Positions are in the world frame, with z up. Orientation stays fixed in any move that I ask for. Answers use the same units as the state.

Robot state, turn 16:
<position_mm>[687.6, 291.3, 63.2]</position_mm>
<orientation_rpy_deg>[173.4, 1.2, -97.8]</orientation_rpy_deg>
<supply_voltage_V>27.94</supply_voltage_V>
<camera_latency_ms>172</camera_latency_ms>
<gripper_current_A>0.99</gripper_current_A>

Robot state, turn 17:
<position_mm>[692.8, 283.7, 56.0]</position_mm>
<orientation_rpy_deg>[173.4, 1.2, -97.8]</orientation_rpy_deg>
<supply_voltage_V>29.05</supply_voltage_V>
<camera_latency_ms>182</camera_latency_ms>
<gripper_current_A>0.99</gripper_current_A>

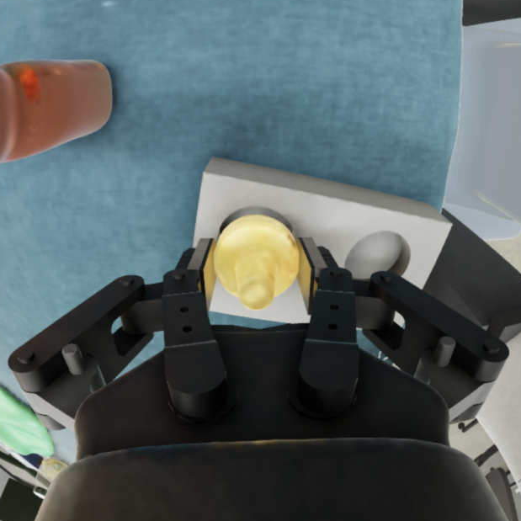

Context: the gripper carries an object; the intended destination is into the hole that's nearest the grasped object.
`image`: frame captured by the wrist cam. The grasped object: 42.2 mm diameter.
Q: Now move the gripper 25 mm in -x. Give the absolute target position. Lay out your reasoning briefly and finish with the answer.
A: Now at [692.8, 283.7, 56.0]
Move by [-25.0, 0.0, 0.0]
x: 692.8 - 25.0 = 667.8
y: 283.7 + 0.0 = 283.7
z: 56.0 + 0.0 = 56.0
So: [667.8, 283.7, 56.0]
